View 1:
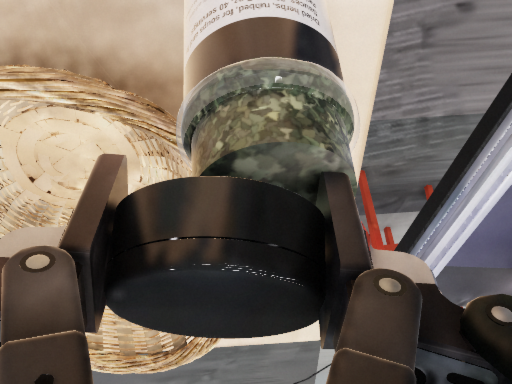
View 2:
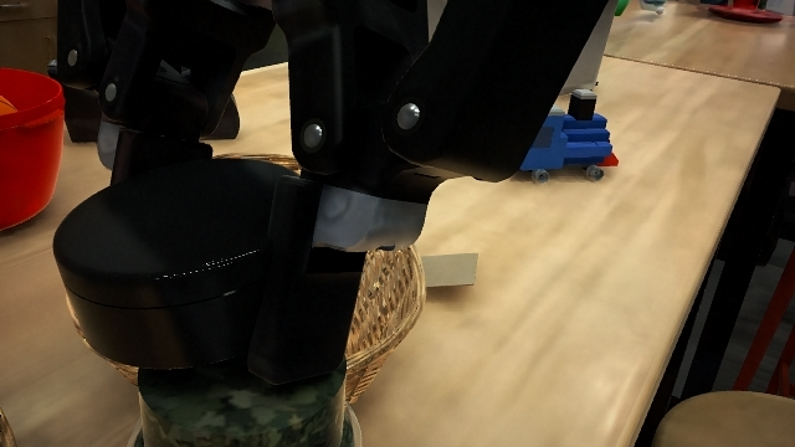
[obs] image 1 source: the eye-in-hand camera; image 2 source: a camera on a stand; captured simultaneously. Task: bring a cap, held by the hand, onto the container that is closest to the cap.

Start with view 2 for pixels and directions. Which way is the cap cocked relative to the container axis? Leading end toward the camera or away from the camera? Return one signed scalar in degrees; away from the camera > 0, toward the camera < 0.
2
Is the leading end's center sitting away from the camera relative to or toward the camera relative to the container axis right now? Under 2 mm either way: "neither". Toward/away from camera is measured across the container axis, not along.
away
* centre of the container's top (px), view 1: (274, 196)
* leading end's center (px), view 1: (220, 228)
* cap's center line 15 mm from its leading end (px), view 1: (217, 289)
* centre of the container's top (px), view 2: (245, 363)
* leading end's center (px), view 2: (207, 289)
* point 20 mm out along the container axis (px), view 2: (243, 278)
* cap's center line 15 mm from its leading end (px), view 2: (191, 227)
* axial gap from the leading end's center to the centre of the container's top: 11 mm
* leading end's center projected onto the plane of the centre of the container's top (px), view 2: (209, 331)
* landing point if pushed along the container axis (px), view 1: (219, 192)
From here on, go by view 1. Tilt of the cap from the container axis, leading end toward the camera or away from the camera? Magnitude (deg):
toward, 8 degrees
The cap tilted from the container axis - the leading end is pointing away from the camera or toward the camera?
toward
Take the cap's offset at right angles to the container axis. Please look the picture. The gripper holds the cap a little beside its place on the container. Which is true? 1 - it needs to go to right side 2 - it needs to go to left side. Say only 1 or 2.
1
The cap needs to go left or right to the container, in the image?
Right
